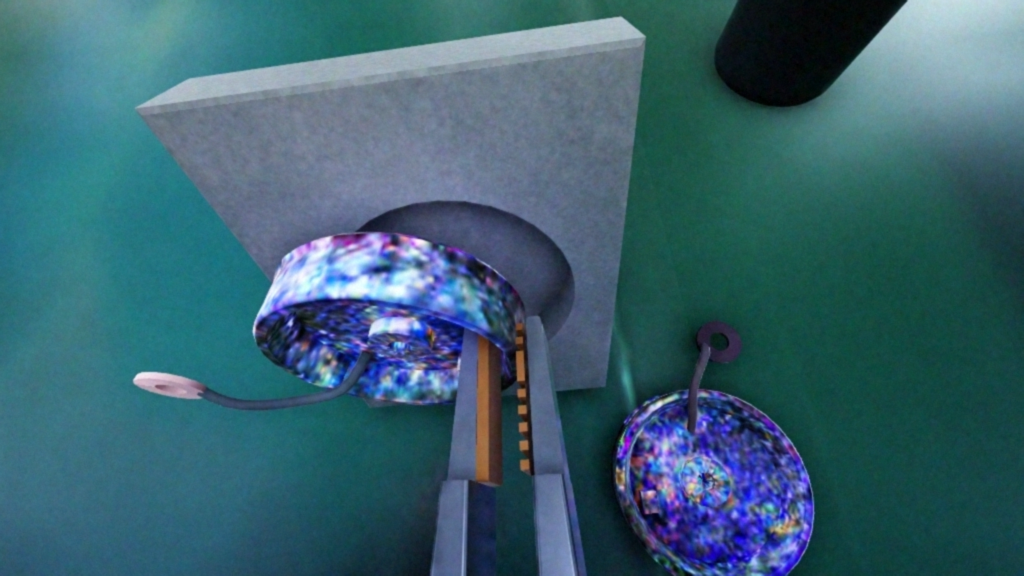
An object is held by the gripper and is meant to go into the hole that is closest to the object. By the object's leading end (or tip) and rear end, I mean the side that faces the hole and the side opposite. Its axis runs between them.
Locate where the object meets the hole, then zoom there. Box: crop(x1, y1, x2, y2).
crop(160, 0, 730, 570)
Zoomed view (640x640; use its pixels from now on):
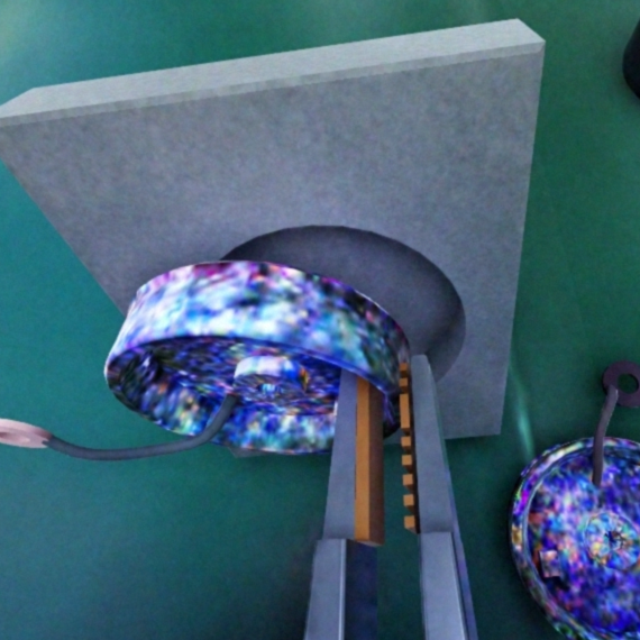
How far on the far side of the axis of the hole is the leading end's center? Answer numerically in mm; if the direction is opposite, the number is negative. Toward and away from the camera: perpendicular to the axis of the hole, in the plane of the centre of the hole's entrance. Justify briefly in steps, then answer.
Leading end at (278, 344), hole at (334, 339)
Gap along the axis ≈ 6.3 mm
Pushed straight in, it lands at (282, 328)
Its miss has a component of 3.3 px to the near side
Scale that way ≈ 2.29 px/mm
Offset = 3.3 / 2.29 = 1.4 mm
Final answer: -1.4
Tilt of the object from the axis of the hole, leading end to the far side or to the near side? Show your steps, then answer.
If it were straight, the object would be seen about 49° from end-on
It's seen about 60° from end-on
Its rear end leans 60 - 49 = 11° to the far side, so its leading end points to the near side
Final answer: Near side
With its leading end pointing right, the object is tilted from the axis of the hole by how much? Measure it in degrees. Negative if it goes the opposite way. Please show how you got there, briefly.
Leading end at (278, 344)
20 mm back along its center line: (264, 411)
If it were straight, that would be at (266, 403)
The difference has a component of 1.3 px left
At about 4.08 px/mm, that's 1.3 / 4.08 = 0.3 mm
Its rear end leans asin(0.3 / 20) = 1° that way, so its leading end points right
Final answer: 1
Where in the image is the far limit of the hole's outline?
(318, 412)
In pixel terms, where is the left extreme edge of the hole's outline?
(194, 320)
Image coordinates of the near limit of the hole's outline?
(358, 228)
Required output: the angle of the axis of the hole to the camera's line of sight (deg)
47
